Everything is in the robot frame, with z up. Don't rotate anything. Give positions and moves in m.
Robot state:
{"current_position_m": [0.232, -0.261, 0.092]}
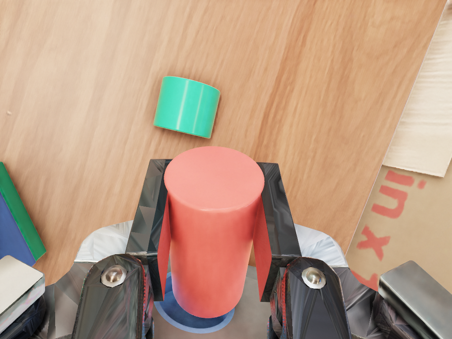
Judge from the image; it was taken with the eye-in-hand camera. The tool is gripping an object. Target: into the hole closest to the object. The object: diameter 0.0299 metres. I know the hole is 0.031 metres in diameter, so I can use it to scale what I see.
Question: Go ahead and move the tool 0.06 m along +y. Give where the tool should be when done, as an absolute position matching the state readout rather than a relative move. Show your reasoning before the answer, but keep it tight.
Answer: Now at [0.232, -0.261, 0.092]
Move by [0.000, 0.060, 0.000]
x: 0.232 + 0.000 = 0.232
y: -0.261 + 0.060 = -0.201
z: 0.092 + 0.000 = 0.092
Answer: [0.232, -0.201, 0.092]
